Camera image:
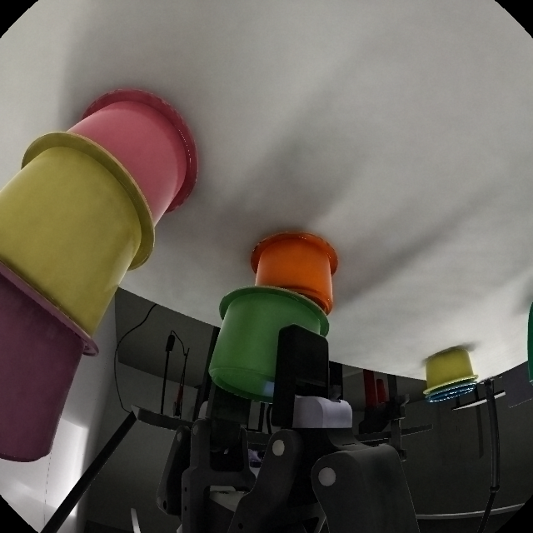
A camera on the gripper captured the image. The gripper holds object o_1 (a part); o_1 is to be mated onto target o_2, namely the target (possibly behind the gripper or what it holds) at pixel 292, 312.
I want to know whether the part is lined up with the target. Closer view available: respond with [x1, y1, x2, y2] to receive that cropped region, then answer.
[160, 260, 360, 460]
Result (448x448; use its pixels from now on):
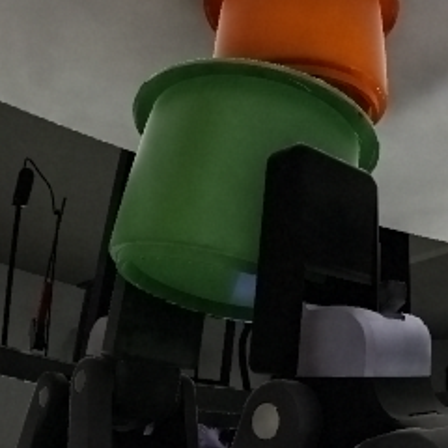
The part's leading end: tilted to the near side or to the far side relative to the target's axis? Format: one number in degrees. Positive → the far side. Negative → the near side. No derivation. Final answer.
5
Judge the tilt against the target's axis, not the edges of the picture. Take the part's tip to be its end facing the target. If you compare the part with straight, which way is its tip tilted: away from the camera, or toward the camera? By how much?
Away from the camera, 5 degrees
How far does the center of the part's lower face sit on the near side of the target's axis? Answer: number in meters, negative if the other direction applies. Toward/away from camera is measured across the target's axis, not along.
0.0007
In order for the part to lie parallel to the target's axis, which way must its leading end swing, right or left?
Left
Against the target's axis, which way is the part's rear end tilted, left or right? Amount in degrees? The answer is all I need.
Left, 7°
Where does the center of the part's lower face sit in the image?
[254, 136]
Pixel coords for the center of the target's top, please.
[297, 117]
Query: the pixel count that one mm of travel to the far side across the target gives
2.1
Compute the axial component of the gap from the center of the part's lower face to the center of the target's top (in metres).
0.0058 m
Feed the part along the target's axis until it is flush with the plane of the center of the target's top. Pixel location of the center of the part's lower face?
[256, 113]
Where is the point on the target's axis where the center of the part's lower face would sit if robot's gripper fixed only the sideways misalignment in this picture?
[296, 140]
